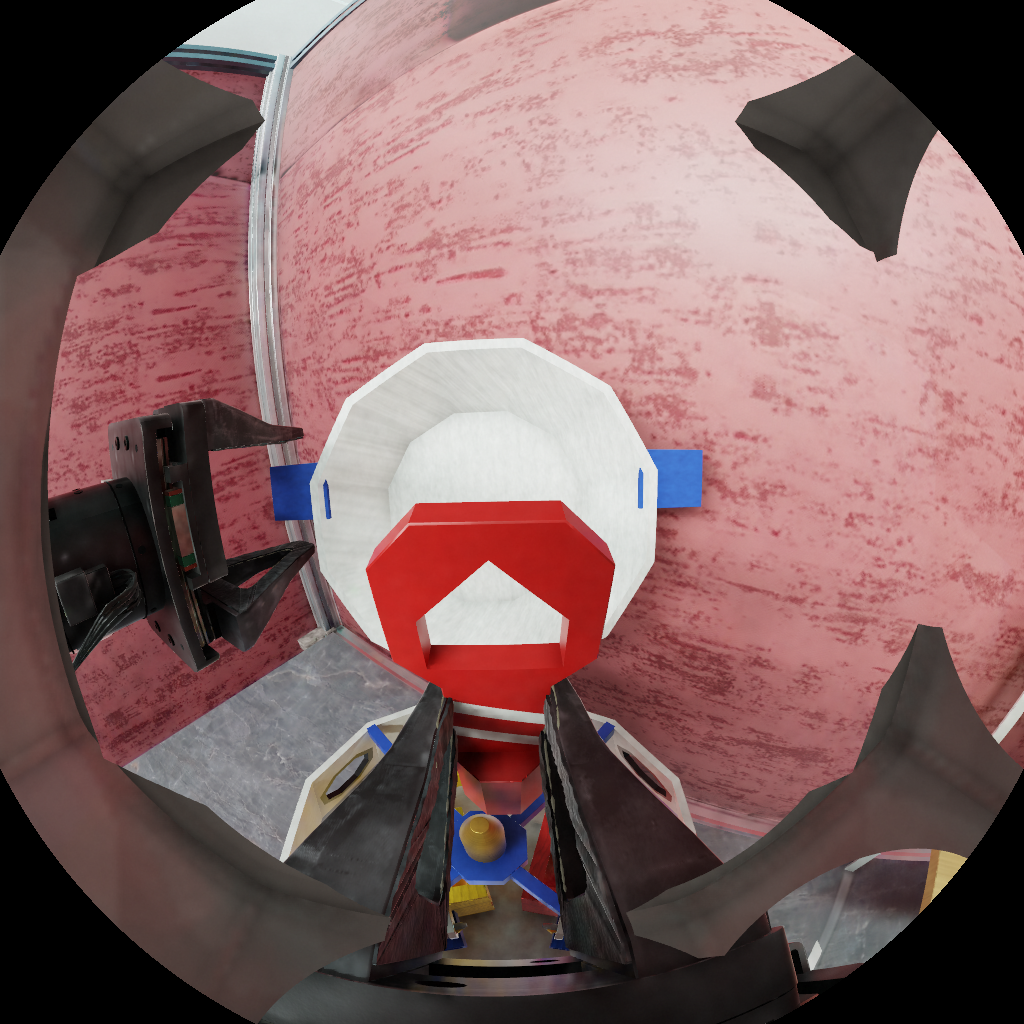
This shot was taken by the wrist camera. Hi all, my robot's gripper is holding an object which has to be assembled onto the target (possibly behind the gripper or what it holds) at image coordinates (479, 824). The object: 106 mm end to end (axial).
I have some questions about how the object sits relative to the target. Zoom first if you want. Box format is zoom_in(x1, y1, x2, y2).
zoom_in(400, 710, 550, 860)
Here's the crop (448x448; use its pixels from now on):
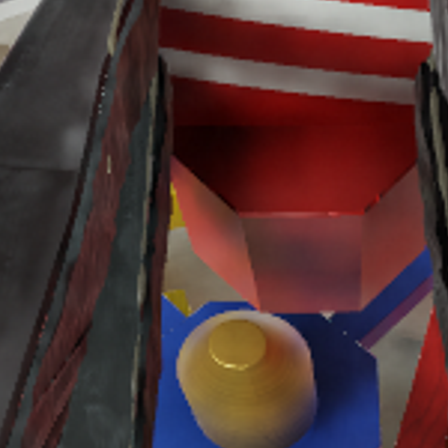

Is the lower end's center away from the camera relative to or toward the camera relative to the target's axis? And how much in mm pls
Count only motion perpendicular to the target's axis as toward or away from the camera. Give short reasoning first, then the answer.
Lower end at (308, 213), target at (237, 343)
Gap along the axis ≈ 16.1 mm
Pushed straight on, it lands at (314, 266)
Its miss has a component of 65.6 px away from the camera
Scale that way ≈ 6.88 px/mm
Offset = 65.6 / 6.88 = 9.5 mm
=> Away, 9.5 mm

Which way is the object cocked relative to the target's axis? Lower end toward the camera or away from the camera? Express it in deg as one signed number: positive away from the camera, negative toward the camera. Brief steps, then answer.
If it were straight, the object would be seen about 27° from end-on
It's seen about 22° from end-on
Its rear end leans 27 - 22 = 5° toward the camera, so its lower end points away from the camera
=> 5
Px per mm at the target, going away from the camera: 7.0
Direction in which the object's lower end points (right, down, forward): [0.01, 0.87, 0.49]
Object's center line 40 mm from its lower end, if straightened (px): (289, 23)
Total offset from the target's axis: 14.6 mm
